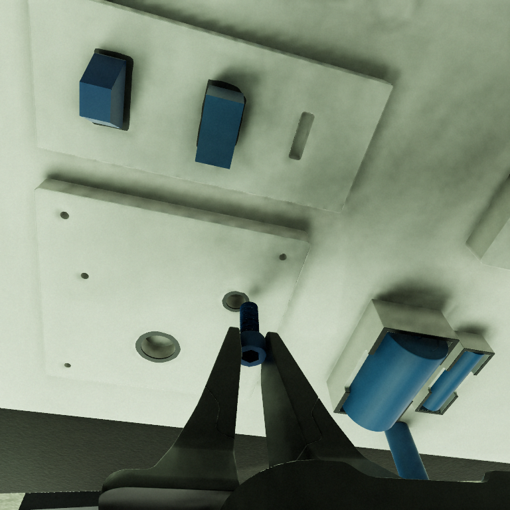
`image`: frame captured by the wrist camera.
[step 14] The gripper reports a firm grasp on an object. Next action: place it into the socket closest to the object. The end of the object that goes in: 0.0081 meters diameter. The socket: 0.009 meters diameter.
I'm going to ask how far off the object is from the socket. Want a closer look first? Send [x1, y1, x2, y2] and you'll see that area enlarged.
[200, 270, 300, 370]
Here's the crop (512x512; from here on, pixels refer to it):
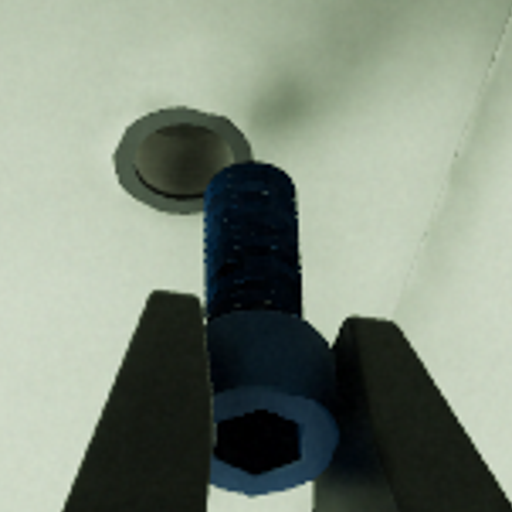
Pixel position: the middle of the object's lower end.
x=250, y=191
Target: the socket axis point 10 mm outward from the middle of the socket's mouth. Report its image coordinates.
x=183, y=238
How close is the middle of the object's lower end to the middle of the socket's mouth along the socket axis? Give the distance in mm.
7 mm
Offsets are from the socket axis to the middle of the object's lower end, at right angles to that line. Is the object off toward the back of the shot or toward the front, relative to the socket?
Toward the front
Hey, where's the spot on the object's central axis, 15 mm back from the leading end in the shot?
x=254, y=317
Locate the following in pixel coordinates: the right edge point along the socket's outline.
x=234, y=161
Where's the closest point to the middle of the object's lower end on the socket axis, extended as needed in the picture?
x=183, y=211
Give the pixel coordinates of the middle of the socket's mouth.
x=183, y=162
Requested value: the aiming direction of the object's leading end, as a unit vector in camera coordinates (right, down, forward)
[-0.04, -0.57, 0.82]
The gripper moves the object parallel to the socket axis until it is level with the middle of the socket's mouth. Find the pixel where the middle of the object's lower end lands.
x=248, y=143
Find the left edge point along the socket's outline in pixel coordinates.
x=133, y=163
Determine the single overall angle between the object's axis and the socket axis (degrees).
1
